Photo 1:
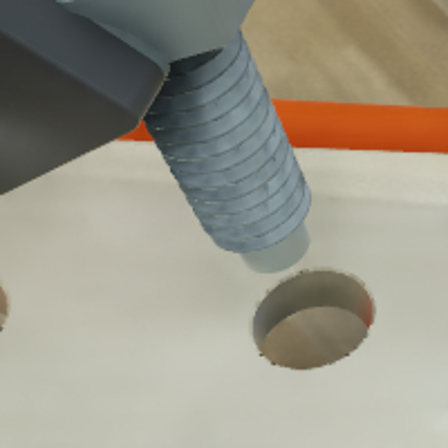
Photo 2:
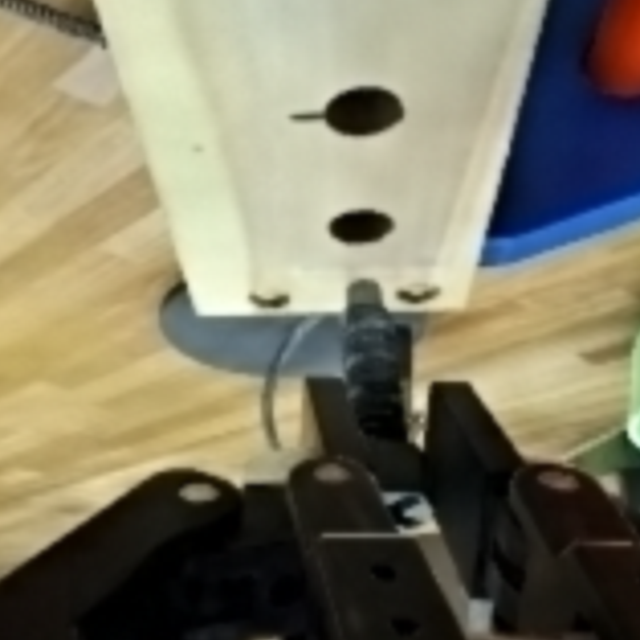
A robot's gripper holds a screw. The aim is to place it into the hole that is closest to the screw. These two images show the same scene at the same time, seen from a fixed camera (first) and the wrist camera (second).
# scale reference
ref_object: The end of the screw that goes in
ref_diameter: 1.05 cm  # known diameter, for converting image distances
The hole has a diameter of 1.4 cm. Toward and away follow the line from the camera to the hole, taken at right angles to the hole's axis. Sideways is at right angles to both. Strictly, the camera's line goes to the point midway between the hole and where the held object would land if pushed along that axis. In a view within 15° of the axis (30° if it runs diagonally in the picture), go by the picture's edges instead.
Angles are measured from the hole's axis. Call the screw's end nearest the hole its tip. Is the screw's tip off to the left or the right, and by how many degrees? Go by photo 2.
The left, 3°
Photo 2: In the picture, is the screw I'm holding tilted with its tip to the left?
Yes
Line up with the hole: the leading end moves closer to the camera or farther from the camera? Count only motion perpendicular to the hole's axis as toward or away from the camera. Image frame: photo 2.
Farther
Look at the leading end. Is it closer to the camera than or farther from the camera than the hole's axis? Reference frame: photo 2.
Closer
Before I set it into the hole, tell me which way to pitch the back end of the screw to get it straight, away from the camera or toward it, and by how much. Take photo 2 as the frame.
Away from the camera by 12°
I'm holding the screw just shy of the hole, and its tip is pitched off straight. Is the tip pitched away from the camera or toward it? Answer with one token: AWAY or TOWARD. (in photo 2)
AWAY
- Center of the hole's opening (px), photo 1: [313, 317]
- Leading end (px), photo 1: [277, 248]
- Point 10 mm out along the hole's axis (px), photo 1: [311, 278]
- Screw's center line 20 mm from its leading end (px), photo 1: [226, 145]
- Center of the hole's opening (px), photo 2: [360, 228]
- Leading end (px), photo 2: [363, 289]
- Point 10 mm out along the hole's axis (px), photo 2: [361, 268]
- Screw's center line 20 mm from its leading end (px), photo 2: [370, 368]
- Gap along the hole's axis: 16.8 mm
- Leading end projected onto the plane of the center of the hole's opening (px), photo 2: [360, 219]
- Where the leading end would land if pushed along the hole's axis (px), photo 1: [284, 317]
